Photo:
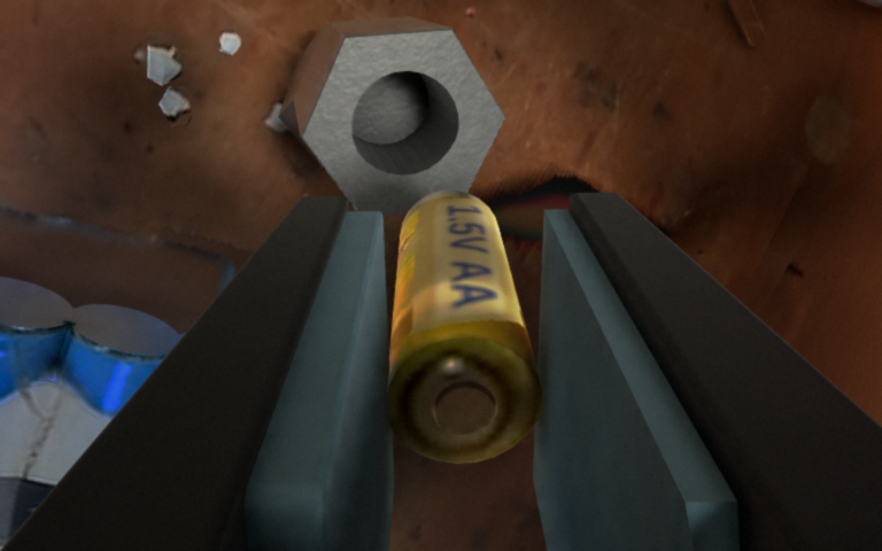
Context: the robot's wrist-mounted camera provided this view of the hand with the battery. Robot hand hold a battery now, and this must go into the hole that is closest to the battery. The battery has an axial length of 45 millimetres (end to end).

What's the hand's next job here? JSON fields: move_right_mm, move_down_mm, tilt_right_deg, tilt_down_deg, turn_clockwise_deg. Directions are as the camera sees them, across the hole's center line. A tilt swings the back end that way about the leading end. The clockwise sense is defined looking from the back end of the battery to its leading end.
{"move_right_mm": -1.4, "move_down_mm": -10.6, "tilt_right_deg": 11, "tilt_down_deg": -1, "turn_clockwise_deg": 0}
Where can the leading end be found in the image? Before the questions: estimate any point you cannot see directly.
(449, 235)
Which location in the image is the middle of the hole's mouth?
(406, 127)
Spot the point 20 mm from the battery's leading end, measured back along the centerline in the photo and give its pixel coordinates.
(454, 293)
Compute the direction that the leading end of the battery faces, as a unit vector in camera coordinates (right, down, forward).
[-0.02, -0.39, 0.92]
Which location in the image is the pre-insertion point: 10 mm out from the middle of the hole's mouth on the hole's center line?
(416, 138)
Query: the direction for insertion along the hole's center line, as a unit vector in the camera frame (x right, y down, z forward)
[-0.21, -0.36, 0.91]
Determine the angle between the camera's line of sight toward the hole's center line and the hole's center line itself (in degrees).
14
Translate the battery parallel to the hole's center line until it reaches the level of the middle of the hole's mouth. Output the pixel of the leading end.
(415, 186)
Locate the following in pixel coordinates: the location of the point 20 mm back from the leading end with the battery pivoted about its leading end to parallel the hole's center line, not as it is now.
(486, 288)
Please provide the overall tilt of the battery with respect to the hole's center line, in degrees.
11
